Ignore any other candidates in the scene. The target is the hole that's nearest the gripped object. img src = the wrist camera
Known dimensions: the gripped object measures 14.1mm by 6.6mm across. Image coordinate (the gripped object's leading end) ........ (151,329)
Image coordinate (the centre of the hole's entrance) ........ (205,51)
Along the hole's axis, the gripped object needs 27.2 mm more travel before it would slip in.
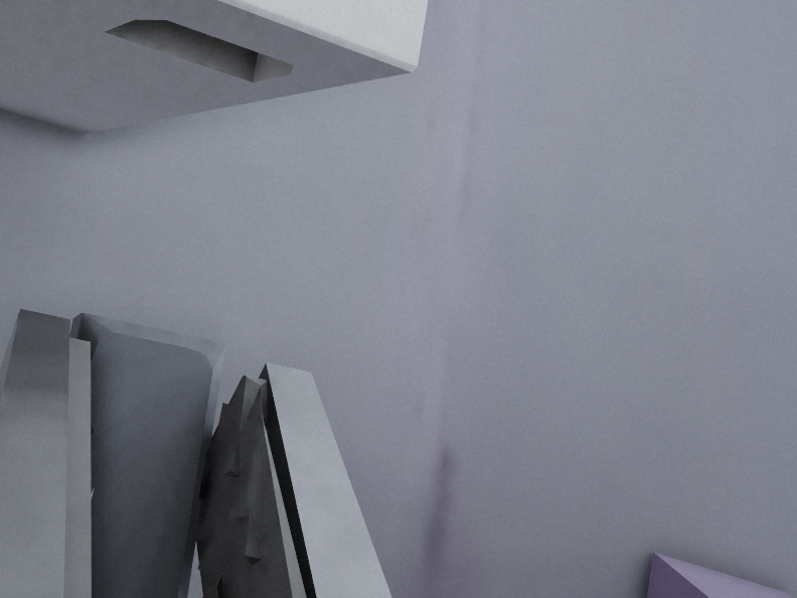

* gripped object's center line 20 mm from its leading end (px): (111,555)
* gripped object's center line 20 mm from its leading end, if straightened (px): (106,550)
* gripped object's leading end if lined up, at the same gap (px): (148,329)
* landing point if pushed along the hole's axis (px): (206,56)
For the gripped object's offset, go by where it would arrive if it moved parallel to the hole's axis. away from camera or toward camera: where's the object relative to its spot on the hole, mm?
away from camera, 1.7 mm
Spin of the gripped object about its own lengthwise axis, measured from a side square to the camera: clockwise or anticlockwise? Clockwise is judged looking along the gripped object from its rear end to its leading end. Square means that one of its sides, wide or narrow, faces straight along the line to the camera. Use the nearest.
clockwise
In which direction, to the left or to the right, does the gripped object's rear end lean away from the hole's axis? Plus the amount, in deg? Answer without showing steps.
right, 1°
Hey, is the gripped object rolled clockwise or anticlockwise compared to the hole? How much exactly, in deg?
anticlockwise, 14°
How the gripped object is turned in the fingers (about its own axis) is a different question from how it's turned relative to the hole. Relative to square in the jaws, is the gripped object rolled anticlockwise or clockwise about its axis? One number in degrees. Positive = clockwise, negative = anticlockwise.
-1
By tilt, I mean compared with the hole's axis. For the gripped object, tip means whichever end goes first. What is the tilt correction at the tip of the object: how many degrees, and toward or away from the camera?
8° toward the camera
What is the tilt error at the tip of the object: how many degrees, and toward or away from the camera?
8° away from the camera
